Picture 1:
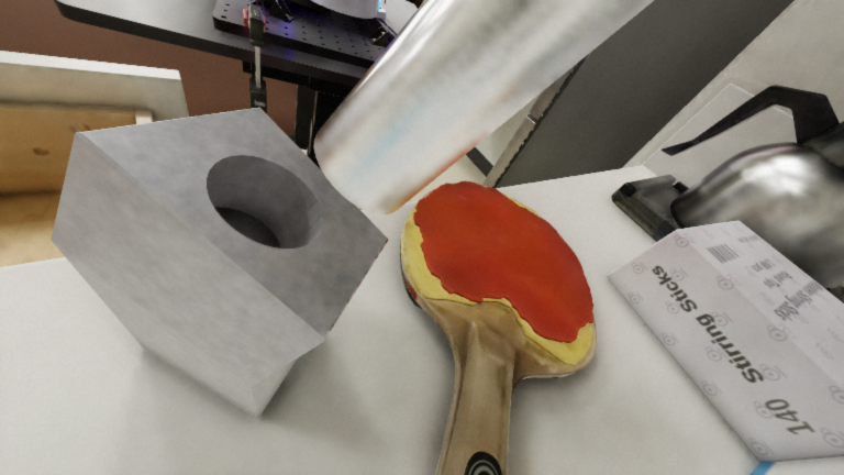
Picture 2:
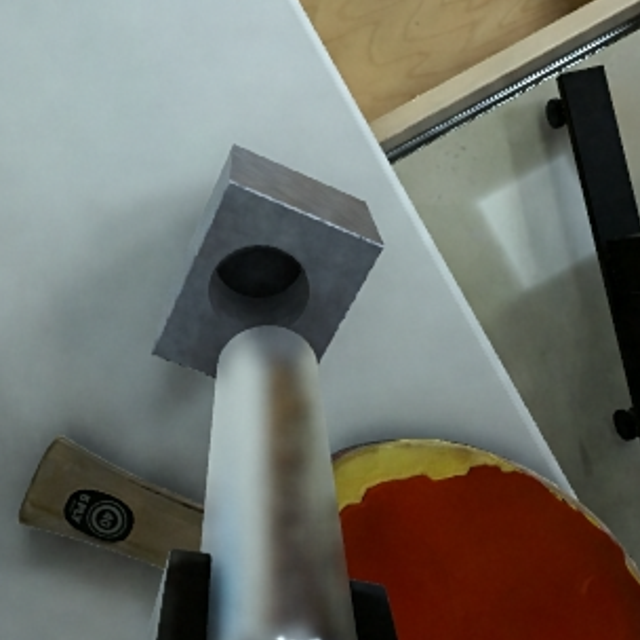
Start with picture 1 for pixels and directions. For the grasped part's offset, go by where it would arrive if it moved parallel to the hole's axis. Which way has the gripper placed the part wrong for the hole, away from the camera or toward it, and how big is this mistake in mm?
Away from the camera, 5.1 mm.
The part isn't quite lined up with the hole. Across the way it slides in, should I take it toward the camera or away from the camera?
toward
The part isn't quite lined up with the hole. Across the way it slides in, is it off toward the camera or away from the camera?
away
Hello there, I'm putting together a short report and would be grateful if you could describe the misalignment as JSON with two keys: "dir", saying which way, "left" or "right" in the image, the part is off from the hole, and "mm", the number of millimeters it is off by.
{"dir": "right", "mm": 10.7}
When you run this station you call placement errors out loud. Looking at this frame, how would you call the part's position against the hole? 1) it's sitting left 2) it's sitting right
2
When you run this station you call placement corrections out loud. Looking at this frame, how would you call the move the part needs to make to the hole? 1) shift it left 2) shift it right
1
